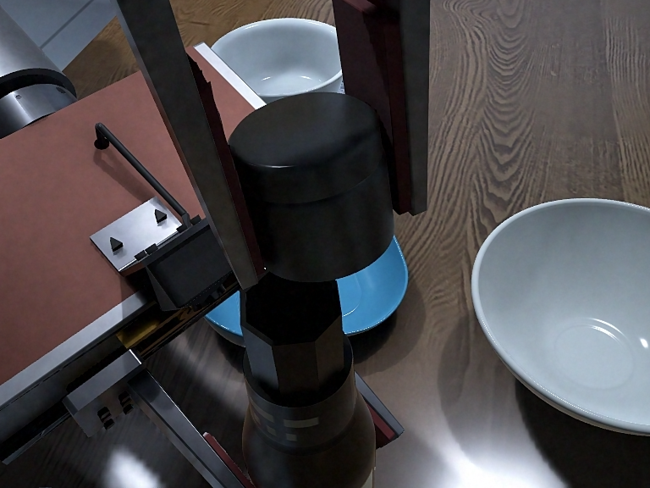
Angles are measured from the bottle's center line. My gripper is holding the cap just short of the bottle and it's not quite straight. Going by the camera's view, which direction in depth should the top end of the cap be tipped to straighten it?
Toward the camera

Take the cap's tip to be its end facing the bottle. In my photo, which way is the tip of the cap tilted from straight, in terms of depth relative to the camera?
Toward the camera

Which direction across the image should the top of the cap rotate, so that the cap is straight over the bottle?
Right

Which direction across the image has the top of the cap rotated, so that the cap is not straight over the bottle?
Left

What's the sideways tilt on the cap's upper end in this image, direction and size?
Left, 6°

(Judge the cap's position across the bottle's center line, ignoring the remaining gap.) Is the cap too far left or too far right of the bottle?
right

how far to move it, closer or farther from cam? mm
closer, 3 mm
